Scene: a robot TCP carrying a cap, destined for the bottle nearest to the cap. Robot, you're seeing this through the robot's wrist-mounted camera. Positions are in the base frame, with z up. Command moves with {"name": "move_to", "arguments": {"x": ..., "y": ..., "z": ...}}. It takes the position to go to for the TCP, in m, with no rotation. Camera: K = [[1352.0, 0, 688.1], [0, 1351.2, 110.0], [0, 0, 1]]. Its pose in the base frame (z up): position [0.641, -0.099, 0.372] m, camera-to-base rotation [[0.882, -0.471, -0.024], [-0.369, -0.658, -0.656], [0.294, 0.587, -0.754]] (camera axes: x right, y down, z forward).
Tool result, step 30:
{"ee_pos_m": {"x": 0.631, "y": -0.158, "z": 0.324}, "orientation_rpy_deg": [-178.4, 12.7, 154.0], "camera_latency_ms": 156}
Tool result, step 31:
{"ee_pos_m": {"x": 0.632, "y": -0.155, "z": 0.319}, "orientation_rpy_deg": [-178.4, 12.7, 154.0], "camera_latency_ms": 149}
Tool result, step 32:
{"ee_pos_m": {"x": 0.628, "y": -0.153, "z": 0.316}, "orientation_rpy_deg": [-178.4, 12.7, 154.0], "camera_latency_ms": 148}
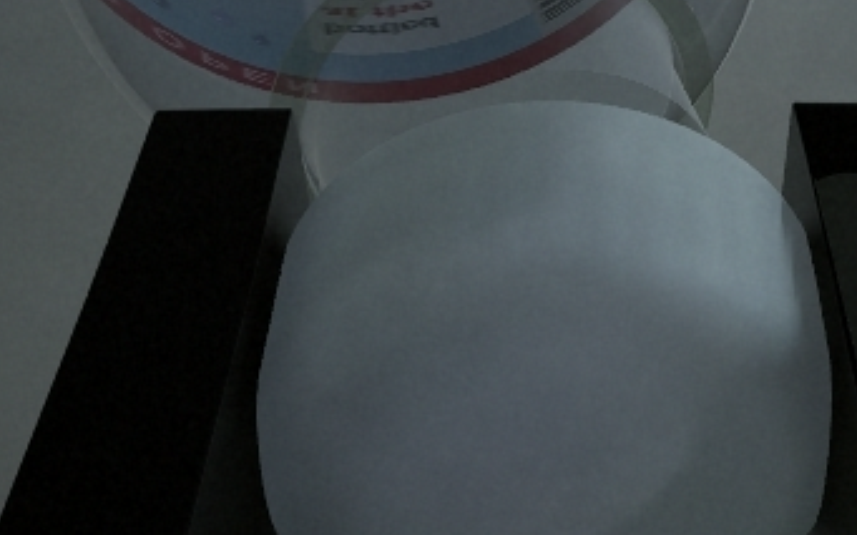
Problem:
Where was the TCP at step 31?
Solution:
{"x": 0.632, "y": -0.155, "z": 0.319}
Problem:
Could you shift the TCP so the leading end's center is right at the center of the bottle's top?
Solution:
{"name": "move_to", "arguments": {"x": 0.628, "y": -0.153, "z": 0.310}}
